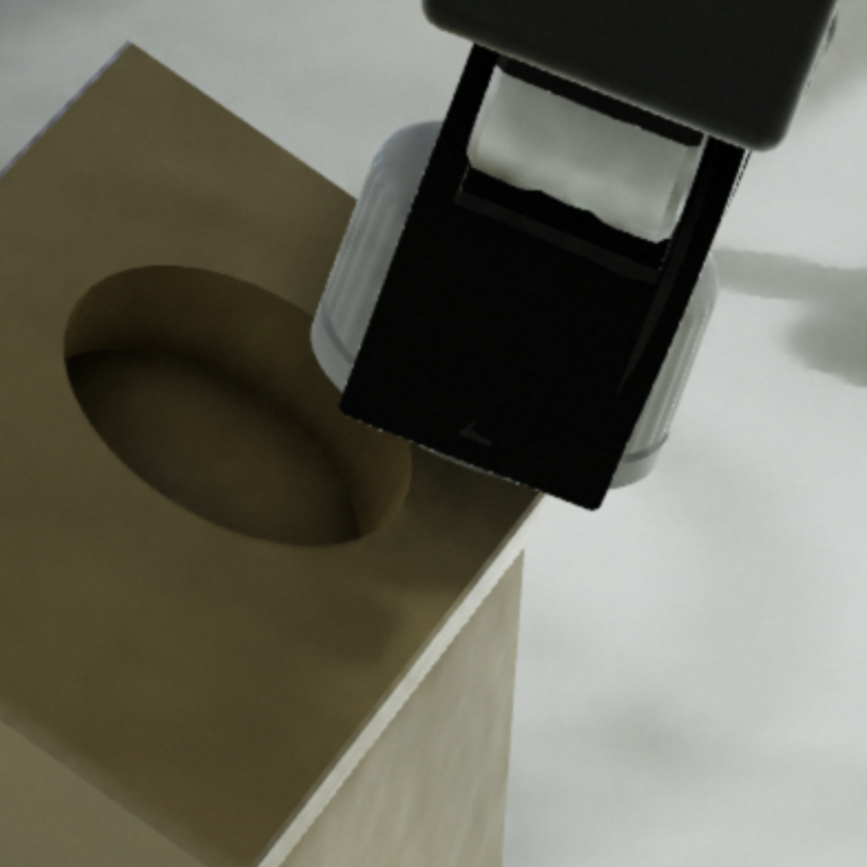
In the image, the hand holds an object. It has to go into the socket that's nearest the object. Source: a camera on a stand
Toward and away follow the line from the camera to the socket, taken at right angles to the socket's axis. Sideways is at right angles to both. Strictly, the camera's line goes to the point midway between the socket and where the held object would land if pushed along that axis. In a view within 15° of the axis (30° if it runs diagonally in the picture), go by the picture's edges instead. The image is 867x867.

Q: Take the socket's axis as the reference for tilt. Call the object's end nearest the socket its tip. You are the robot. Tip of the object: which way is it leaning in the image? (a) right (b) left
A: a
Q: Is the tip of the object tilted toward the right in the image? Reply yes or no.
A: yes
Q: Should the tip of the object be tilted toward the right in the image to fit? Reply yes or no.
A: no
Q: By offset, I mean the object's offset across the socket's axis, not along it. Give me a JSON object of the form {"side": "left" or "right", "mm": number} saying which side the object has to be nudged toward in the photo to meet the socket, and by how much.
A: {"side": "left", "mm": 16.0}
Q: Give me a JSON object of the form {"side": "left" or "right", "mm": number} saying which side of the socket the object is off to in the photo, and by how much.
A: {"side": "right", "mm": 16.0}
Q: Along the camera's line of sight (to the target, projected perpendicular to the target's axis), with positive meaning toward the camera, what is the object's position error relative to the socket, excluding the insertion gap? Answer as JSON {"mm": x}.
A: {"mm": -7.0}
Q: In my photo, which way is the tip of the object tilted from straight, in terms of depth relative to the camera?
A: Toward the camera
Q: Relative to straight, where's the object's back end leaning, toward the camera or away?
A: It's leaning away from the camera.
